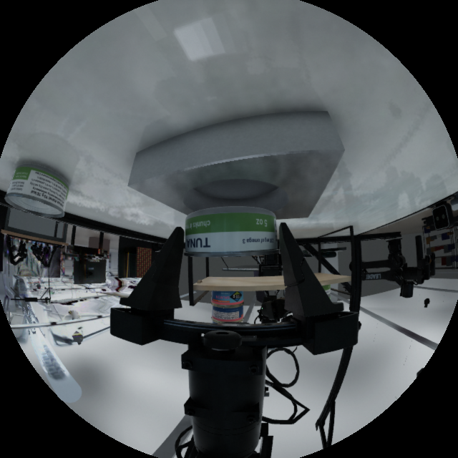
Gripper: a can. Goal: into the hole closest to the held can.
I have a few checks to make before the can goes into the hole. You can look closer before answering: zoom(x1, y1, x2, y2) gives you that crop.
zoom(100, 130, 280, 310)
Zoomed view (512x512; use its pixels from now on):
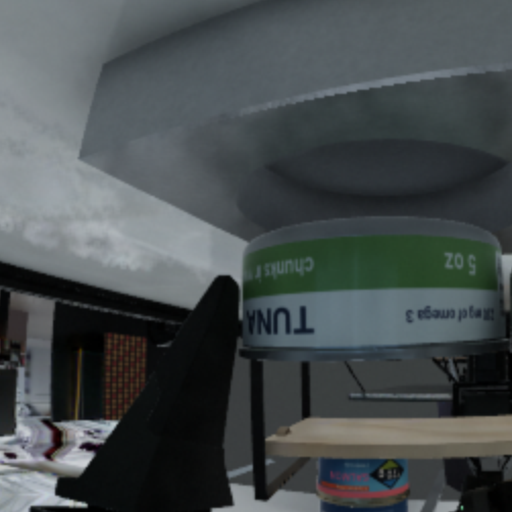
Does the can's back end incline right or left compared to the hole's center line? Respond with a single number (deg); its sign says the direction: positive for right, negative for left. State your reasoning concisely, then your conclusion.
Leading end at (371, 244)
30 mm back along its center line: (374, 337)
If it were straight, that would be at (371, 336)
The difference has a component of 2.7 px right
At about 3.15 px/mm, that's 2.7 / 3.15 = 0.9 mm
Its back end leans asin(0.9 / 30) = 2° that way, so its leading end points left
Final answer: 2
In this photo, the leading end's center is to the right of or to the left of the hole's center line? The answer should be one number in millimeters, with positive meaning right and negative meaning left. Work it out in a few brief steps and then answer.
Leading end at (371, 244), hole at (387, 209)
Gap along the axis ≈ 4.6 mm
Pushed straight in, it lands at (371, 231)
Its miss has a component of 15.9 px left
Scale that way ≈ 3.26 px/mm
Offset = 15.9 / 3.26 = 4.9 mm
Final answer: -4.9
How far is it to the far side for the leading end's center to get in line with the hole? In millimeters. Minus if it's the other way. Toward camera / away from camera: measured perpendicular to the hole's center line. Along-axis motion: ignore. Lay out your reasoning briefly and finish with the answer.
Leading end at (371, 244), hole at (387, 209)
Gap along the axis ≈ 4.6 mm
Pushed straight in, it lands at (371, 231)
Its miss has a component of 21.3 px to the far side
Scale that way ≈ 1.01 px/mm
Offset = 21.3 / 1.01 = 21.1 mm
Final answer: -21.1
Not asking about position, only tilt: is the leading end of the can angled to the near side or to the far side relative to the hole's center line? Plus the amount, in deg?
near side, 5°
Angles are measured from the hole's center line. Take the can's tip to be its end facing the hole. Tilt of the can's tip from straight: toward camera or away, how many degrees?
Toward, 5°
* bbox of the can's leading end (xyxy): [246, 214, 495, 262]
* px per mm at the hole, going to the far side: 1.2
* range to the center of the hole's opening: 13.5 cm
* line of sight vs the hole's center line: 70°
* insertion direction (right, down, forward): [0.00, -0.98, 0.19]
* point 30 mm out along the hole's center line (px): (388, 314)
